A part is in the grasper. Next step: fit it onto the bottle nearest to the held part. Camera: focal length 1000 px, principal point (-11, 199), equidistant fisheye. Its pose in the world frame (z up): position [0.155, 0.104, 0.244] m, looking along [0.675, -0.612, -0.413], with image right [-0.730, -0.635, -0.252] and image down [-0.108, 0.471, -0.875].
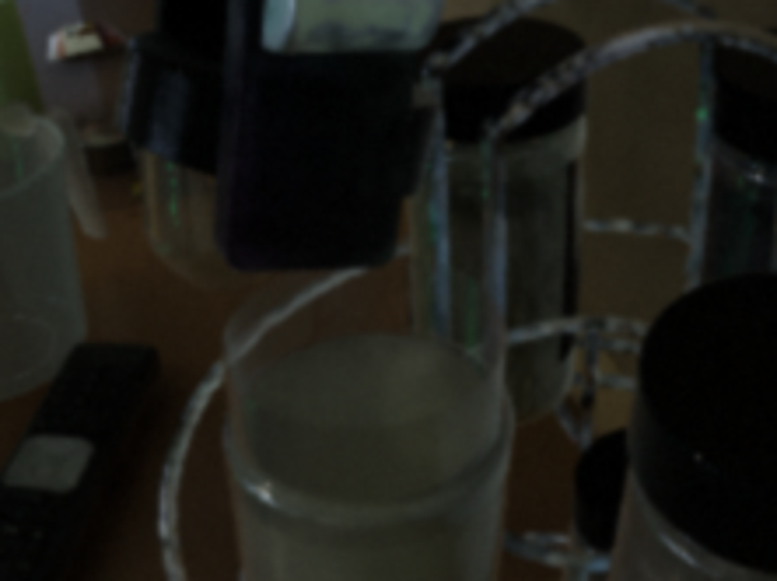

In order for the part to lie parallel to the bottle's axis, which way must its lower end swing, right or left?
Right
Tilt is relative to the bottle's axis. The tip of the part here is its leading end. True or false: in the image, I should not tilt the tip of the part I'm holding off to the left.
True
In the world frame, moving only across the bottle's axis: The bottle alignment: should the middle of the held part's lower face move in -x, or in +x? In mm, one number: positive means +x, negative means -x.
-17.5
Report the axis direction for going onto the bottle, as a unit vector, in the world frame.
[0.00, 0.00, -1.00]
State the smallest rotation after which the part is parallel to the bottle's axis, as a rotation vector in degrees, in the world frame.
[-19, 12, 0]
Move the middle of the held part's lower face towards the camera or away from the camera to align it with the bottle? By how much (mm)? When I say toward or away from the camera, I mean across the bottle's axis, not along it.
Towards, 18.4 mm
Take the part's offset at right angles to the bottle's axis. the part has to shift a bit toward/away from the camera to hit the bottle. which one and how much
toward, 18.4 mm
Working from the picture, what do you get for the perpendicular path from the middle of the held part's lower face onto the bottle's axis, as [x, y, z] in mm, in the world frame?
[-17.5, 11.7, 0.0]
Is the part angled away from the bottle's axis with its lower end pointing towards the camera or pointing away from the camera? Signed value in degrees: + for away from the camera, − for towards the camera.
-12
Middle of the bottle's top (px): (366, 409)
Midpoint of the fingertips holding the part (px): (254, 205)
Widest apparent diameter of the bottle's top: 289 px
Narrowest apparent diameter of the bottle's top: 189 px
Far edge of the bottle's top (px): (355, 324)
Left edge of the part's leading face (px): (116, 118)
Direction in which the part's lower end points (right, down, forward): [-0.12, 0.94, 0.32]
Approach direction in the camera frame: [0.25, 0.88, 0.41]
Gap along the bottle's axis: 34.0 mm
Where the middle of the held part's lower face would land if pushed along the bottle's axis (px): (295, 341)
